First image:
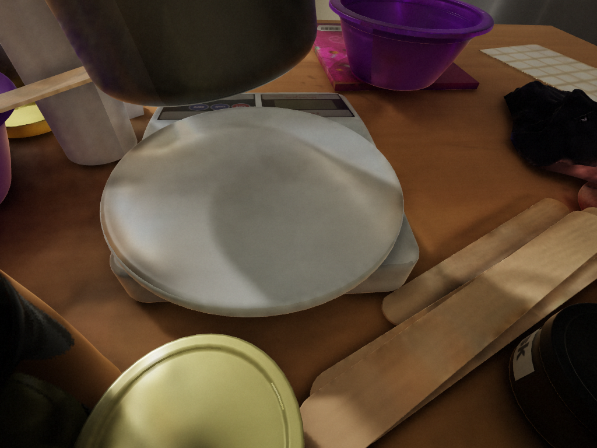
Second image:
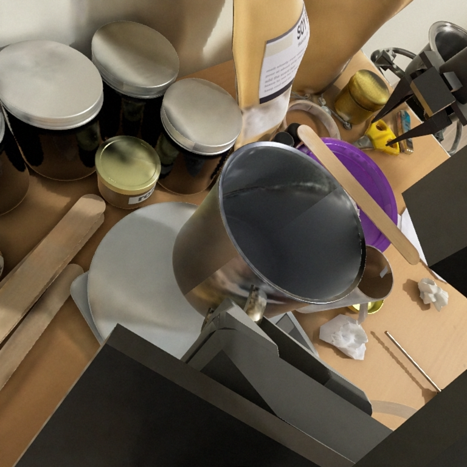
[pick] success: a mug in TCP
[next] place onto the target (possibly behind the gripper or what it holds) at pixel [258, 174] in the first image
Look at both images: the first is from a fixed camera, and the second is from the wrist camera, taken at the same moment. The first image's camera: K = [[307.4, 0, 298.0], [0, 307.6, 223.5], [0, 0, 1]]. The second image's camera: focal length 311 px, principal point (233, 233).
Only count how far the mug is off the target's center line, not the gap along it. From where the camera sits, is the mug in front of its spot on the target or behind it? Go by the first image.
behind
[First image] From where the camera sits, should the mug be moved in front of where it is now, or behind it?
in front
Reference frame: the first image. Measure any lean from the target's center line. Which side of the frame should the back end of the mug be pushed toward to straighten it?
Right
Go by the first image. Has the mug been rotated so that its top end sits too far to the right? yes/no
no
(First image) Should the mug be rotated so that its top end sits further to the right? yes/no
yes
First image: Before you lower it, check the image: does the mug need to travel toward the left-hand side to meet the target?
No
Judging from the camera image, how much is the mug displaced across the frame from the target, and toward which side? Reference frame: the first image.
17.5 mm toward the left
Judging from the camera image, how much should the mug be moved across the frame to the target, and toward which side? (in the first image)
17.5 mm toward the right
